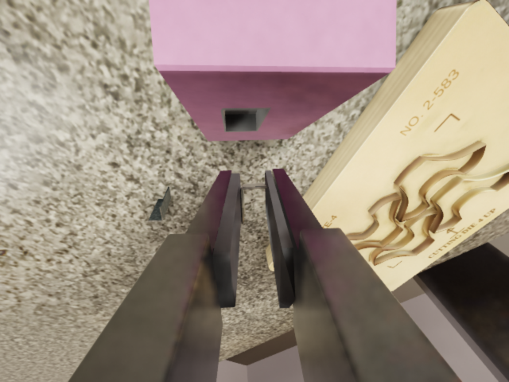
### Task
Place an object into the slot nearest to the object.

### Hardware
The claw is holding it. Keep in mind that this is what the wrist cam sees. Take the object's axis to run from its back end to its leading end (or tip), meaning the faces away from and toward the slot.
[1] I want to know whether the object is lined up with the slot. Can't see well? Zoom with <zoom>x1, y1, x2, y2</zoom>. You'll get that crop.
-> <zoom>180, 70, 340, 230</zoom>
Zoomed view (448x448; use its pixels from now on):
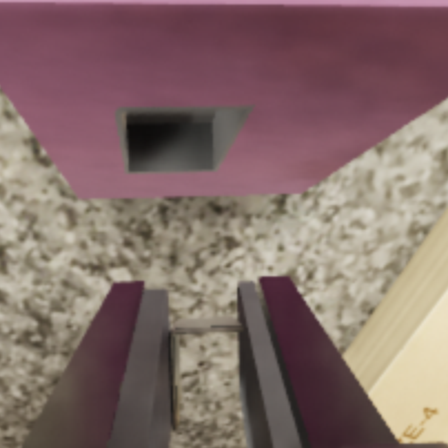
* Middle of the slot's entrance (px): (176, 146)
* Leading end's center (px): (205, 321)
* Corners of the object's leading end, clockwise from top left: (173, 318), (232, 316), (248, 325), (166, 328)
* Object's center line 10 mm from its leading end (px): (207, 394)
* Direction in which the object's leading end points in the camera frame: [-0.04, -1.00, -0.08]
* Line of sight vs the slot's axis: 76 degrees
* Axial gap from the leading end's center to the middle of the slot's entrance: 23 mm
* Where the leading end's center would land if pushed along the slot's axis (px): (197, 151)
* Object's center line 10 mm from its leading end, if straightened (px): (208, 394)

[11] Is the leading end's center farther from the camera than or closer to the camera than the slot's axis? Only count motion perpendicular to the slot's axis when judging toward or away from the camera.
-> Farther

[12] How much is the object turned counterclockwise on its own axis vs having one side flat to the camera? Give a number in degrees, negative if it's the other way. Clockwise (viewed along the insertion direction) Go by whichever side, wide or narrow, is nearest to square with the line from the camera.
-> -1

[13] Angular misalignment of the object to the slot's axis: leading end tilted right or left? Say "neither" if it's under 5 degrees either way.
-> neither

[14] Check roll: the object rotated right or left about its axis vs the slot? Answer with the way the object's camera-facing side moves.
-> Left

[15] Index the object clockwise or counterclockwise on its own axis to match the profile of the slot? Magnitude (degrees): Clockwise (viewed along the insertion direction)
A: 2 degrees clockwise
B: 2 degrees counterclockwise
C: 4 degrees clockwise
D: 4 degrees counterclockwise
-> C
